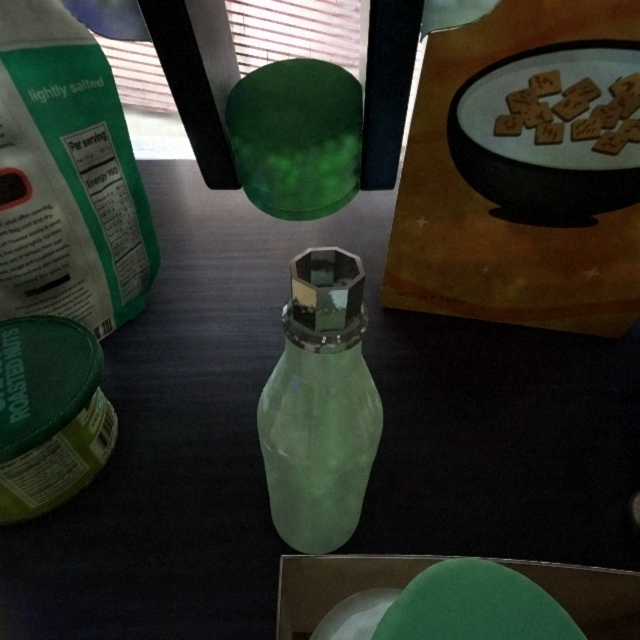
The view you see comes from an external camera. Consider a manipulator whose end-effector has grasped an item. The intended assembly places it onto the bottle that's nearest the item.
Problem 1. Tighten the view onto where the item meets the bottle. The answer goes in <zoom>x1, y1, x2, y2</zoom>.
<zoom>100, 60, 440, 400</zoom>
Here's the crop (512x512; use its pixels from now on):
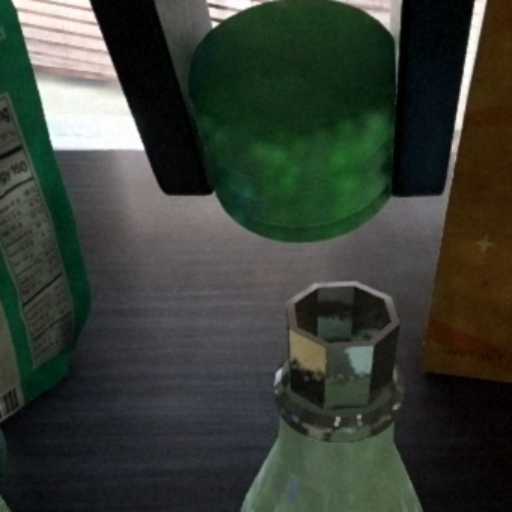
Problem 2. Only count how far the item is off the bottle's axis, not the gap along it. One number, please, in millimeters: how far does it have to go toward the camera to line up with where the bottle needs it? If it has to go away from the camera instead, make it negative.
-3.6 mm
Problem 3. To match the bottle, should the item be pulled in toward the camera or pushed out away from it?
Pushed out
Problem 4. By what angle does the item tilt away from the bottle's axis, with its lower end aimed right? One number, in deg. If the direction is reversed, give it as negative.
5
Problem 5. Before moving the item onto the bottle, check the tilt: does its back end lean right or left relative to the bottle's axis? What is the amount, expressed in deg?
Left, 5°
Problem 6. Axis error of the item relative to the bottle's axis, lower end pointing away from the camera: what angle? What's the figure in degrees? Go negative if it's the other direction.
21
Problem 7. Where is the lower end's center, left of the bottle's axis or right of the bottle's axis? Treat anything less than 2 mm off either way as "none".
Left
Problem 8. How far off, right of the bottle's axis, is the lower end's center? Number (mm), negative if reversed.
-6.0
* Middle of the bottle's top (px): (342, 312)
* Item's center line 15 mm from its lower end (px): (294, 83)
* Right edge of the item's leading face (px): (397, 175)
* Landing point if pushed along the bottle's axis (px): (307, 324)
